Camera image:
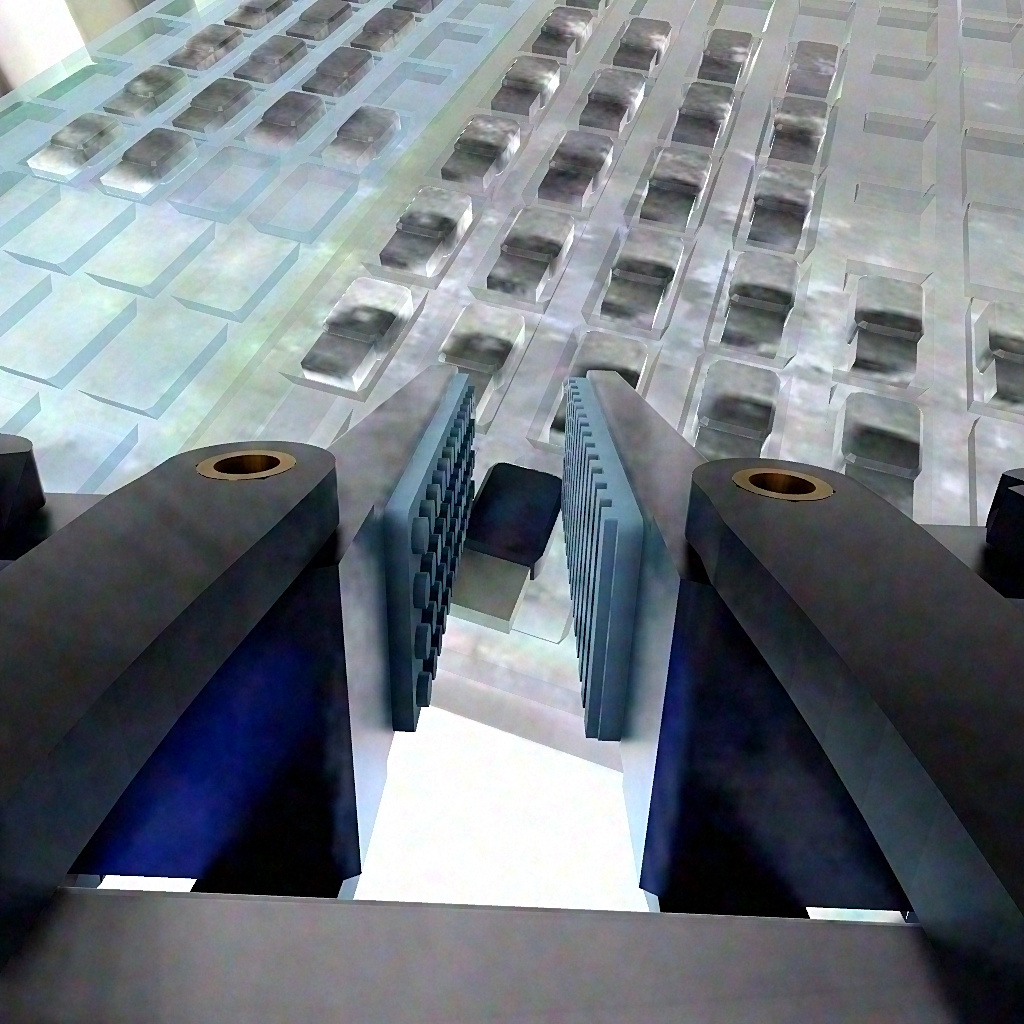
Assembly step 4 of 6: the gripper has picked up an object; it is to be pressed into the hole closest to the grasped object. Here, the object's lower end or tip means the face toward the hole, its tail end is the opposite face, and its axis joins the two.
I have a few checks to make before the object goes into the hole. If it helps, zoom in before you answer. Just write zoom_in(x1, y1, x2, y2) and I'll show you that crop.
zoom_in(270, 340, 690, 760)
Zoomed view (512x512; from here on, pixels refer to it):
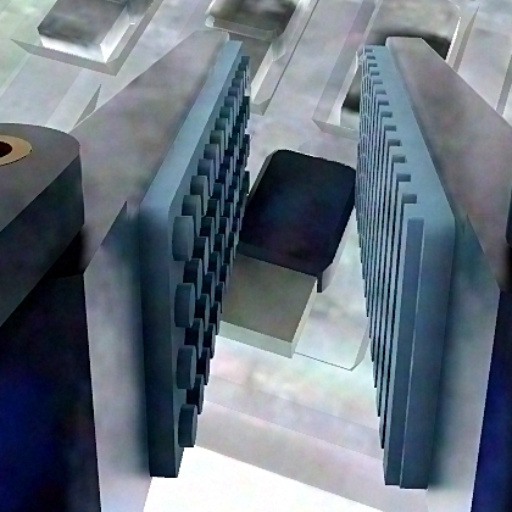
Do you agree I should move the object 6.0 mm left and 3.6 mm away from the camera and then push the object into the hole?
Not yet. That move goes the wrong way. Tilt the object's tail end 2 degrees toward the camera, pivoting on its lower end. Move the object 6.0 mm right and 3.6 mm away from the camera. Then guide it straight in.
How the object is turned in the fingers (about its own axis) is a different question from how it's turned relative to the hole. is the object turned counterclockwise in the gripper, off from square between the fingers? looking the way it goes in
no
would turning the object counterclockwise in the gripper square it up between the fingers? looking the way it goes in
yes
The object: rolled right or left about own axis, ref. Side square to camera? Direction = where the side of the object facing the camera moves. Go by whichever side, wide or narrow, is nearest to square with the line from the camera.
Left
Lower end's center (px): [285, 261]
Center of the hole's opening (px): [328, 243]
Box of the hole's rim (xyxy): [219, 137, 425, 372]
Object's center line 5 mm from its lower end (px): [285, 240]
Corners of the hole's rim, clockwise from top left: [303, 137], [425, 170], [359, 372], [219, 327]
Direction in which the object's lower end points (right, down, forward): [0.00, 0.59, 0.81]
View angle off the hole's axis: 31 degrees
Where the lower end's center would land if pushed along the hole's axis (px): [286, 265]
